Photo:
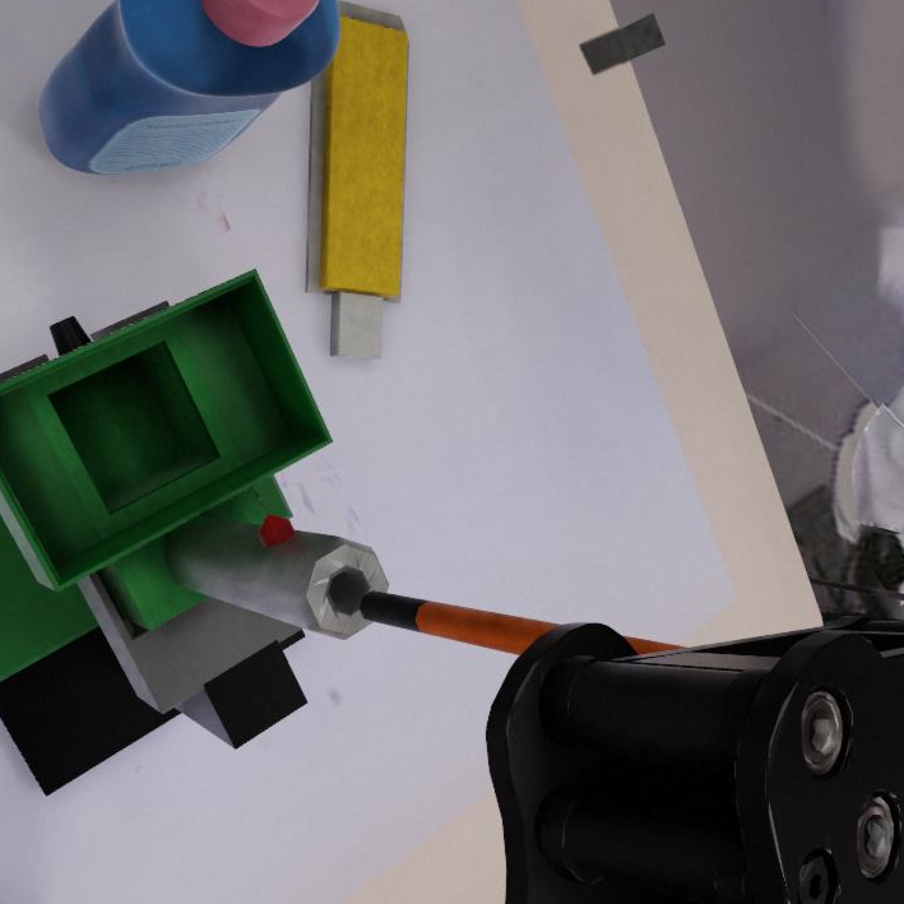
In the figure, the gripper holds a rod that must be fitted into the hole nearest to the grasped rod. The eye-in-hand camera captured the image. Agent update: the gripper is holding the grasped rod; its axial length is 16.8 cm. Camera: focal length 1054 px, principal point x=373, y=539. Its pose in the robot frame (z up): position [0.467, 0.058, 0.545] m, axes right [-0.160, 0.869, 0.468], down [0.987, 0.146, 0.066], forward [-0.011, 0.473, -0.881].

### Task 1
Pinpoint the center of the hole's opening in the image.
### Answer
x=348, y=590
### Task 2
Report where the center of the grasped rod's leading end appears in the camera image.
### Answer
x=367, y=604
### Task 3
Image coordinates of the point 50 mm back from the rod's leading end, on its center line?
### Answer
x=491, y=630
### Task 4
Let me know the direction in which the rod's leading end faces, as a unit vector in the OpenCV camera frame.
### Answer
[-0.50, -0.05, 0.87]
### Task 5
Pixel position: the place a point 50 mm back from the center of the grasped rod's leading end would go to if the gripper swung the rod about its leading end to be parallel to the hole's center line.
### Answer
x=484, y=635
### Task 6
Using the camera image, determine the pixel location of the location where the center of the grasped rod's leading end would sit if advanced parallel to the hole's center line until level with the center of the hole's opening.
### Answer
x=356, y=602
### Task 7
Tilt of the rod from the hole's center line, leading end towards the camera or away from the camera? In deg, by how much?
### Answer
towards, 1.5°
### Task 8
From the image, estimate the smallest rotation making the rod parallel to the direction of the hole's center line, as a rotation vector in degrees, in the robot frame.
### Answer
[2, 1, 0]
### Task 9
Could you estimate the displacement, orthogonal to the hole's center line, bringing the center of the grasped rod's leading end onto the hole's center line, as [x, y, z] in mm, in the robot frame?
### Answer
[-2.6, -2.6, 0.0]
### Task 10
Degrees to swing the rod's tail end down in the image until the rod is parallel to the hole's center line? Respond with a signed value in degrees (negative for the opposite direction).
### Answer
1.5
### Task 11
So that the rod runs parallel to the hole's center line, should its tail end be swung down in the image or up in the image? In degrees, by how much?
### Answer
down, 1.5°
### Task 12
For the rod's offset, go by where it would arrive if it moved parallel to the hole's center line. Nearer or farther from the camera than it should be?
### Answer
farther
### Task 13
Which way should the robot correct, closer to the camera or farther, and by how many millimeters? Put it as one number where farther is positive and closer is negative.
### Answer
-2.8 mm
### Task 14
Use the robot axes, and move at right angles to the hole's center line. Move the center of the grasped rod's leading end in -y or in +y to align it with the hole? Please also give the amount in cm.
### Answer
-y, 0.26 cm
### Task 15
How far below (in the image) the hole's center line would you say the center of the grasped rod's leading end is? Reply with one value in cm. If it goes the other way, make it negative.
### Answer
0.23
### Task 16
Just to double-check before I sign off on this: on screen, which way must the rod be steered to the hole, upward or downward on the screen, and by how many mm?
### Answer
Upward, 2.3 mm
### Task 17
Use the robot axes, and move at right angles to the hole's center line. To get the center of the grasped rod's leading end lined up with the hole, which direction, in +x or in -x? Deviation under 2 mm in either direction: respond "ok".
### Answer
-x
